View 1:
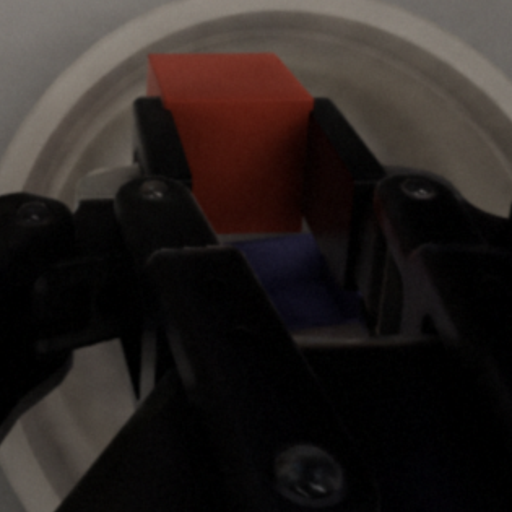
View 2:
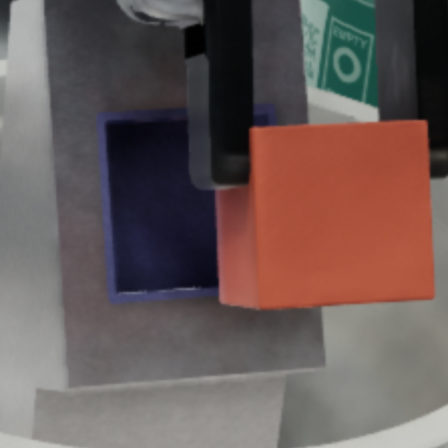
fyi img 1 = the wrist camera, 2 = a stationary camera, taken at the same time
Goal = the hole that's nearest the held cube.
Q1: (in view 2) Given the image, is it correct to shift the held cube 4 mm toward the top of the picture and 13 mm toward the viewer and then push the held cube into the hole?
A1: No. Swing the held cube's rear end 3° toward the top of the picture and 5° away from the viewer, pivoting on its leading end. Then make that move, and guide it straight in.
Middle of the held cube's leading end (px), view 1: [217, 201]
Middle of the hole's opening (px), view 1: [279, 280]
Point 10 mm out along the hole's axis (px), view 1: [279, 241]
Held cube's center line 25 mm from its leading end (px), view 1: [222, 93]
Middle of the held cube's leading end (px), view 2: [299, 213]
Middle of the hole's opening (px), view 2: [192, 202]
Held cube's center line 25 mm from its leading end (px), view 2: [338, 217]
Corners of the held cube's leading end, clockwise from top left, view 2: [212, 131], [378, 124], [385, 294], [219, 303]
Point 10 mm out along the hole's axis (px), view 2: [209, 200]
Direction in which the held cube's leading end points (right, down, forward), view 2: [-0.22, 0.01, 0.98]
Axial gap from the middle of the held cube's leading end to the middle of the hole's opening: 20 mm
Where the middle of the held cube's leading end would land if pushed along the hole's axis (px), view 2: [262, 217]
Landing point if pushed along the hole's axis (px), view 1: [220, 277]
